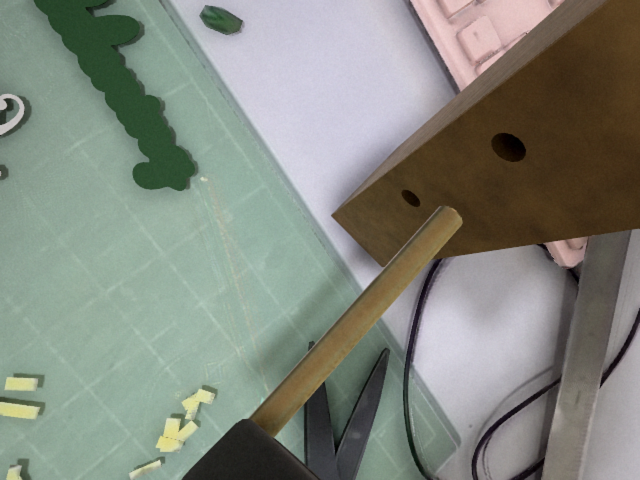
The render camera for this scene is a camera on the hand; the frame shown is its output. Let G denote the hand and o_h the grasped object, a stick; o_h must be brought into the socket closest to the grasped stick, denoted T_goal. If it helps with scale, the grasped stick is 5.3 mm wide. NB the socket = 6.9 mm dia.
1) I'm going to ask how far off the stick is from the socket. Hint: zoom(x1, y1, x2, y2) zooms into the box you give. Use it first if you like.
zoom(300, 50, 570, 320)
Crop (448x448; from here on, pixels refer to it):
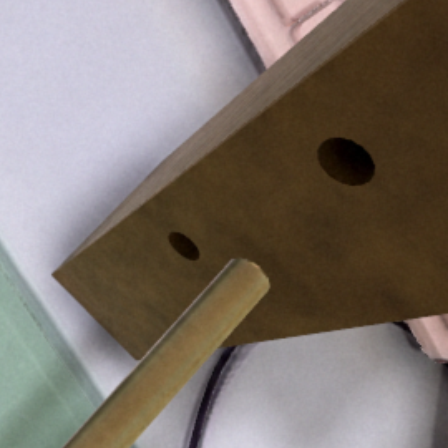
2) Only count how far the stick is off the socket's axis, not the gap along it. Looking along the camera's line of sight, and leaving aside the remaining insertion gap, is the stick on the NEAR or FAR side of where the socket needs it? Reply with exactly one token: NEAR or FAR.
FAR
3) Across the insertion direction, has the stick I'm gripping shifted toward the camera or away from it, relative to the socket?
It has shifted away from the camera.
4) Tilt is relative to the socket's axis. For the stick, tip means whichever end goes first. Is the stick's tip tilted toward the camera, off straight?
Yes.
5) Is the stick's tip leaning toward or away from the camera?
It's leaning toward the camera.
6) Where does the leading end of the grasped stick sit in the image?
(252, 271)
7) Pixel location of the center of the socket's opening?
(345, 162)
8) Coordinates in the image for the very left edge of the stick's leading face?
(233, 257)
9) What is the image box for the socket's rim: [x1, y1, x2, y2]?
[317, 137, 374, 185]
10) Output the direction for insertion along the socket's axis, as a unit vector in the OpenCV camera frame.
[0.68, -0.70, 0.24]
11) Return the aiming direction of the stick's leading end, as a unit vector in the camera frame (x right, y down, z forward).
[0.68, -0.71, 0.16]
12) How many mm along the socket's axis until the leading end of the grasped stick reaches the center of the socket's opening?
16.3 mm
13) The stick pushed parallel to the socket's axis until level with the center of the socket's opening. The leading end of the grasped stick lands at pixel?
(332, 180)
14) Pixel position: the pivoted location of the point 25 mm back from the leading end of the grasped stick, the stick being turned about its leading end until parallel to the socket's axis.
(111, 433)
